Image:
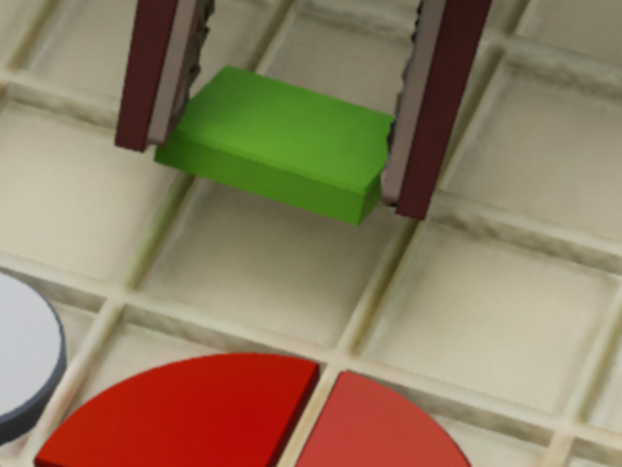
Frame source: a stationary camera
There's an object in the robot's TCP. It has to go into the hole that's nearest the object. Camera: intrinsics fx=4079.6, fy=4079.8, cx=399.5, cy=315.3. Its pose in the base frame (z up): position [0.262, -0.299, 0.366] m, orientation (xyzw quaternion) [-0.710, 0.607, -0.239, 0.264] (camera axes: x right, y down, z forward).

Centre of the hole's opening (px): (274, 242)
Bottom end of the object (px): (286, 159)
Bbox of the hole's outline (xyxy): [131, 139, 414, 349]
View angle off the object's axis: 68 deg
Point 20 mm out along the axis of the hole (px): (273, 127)
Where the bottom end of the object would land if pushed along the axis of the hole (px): (286, 210)
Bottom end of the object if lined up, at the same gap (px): (274, 191)
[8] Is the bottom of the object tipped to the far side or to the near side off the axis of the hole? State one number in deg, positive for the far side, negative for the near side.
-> -24
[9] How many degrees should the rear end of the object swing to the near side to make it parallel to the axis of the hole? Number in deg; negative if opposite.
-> 24
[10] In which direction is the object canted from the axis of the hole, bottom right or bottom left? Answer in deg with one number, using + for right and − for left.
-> -12
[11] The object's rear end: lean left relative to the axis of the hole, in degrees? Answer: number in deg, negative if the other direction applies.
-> -12
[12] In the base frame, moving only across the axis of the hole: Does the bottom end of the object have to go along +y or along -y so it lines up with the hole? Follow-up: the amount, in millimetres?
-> 0.5 mm +y
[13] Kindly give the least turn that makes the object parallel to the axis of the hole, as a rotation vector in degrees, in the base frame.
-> [-8, -25, 0]
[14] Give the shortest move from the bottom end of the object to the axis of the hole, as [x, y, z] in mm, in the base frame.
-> [-5.5, 0.5, 0.0]
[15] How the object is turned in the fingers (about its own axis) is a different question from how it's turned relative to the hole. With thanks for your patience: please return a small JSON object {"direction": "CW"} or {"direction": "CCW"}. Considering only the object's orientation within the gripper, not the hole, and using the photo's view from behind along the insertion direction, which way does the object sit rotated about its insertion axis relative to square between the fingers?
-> {"direction": "CW"}
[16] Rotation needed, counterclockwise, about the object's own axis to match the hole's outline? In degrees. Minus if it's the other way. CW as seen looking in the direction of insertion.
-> -2
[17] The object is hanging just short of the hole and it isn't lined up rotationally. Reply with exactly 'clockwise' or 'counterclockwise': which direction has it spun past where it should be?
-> counterclockwise
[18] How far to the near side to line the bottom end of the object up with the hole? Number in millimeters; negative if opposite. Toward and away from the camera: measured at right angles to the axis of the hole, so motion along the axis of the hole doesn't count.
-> 5.3
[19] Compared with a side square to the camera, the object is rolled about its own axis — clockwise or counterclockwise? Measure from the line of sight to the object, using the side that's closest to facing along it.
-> Clockwise
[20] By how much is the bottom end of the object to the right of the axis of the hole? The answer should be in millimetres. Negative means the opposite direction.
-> 1.5
